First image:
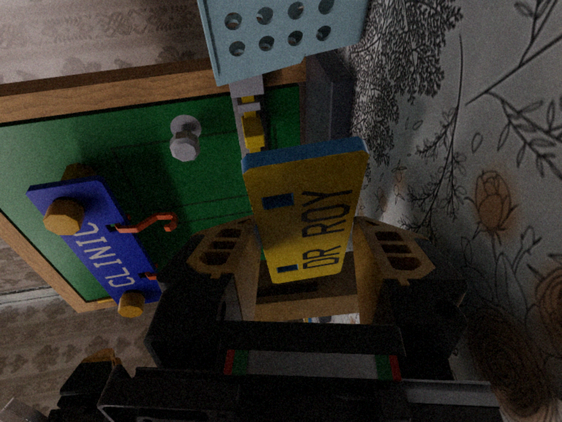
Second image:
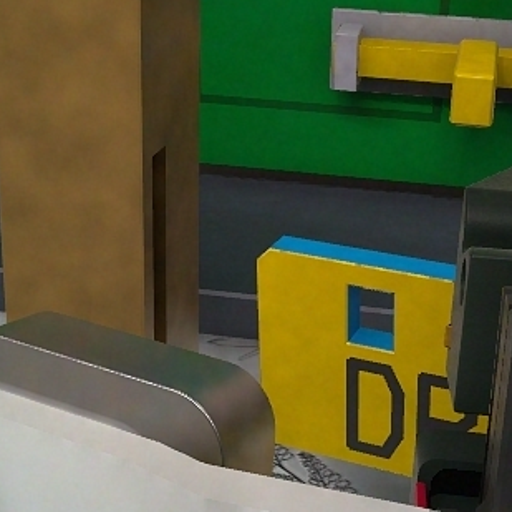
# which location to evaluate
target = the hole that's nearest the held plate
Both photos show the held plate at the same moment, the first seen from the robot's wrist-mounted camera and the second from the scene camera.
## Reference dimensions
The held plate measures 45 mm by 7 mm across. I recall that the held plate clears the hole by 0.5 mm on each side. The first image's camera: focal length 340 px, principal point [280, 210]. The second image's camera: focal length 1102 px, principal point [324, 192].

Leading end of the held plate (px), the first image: [305, 273]
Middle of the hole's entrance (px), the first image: [285, 289]
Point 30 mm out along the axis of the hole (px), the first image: [283, 266]
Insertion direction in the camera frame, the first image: [0.05, 0.66, 0.75]
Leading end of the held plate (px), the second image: [266, 339]
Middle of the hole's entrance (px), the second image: [159, 256]
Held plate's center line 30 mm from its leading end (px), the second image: [404, 368]
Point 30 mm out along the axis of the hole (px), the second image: [300, 274]
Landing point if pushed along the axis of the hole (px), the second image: [154, 324]
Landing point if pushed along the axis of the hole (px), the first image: [305, 291]
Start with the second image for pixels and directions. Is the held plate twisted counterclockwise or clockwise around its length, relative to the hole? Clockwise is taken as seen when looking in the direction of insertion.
Counterclockwise
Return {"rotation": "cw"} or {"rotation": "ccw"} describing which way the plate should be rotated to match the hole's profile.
{"rotation": "cw"}
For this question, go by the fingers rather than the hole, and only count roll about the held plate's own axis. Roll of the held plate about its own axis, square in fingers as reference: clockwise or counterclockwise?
Counterclockwise
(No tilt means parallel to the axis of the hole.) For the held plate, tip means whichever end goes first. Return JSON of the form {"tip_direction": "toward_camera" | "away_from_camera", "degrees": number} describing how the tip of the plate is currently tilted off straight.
{"tip_direction": "away_from_camera", "degrees": 11.2}
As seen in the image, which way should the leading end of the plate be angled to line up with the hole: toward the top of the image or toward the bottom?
bottom
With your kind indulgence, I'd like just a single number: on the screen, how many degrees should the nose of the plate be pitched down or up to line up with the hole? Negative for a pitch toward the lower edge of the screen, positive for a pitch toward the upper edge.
-3.5°
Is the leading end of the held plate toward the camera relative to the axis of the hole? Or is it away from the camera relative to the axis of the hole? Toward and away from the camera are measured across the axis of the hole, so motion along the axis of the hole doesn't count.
Away
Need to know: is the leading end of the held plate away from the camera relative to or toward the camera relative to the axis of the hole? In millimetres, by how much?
Away, 3.2 mm
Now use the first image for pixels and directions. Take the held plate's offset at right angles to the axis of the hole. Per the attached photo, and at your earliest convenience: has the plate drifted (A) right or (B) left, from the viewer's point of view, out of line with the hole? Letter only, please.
A
